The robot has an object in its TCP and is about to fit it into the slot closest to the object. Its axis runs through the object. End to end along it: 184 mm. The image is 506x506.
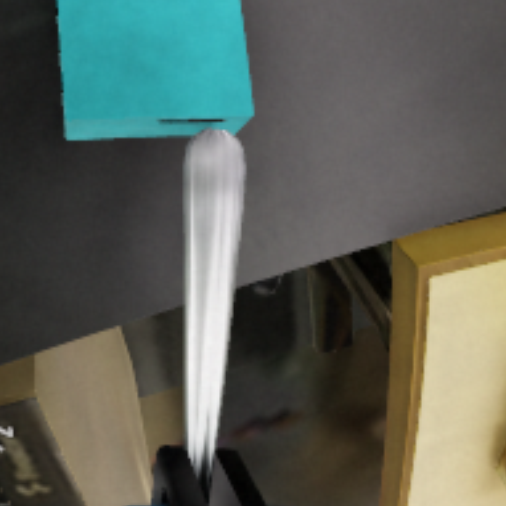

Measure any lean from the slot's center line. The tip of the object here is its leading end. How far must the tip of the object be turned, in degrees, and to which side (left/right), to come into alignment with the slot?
5.9 degrees, left
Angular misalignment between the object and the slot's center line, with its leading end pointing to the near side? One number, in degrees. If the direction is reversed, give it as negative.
1.0
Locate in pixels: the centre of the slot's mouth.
x=190, y=121
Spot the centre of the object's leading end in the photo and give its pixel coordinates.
x=215, y=129
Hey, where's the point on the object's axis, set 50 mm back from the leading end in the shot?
x=209, y=333
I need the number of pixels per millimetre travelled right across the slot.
4.1
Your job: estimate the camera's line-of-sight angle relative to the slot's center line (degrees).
74.5°
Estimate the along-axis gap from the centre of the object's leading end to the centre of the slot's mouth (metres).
0.0025 m
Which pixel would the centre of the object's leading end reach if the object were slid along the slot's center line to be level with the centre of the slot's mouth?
x=214, y=119
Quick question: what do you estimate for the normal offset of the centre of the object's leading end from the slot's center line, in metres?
0.0060 m
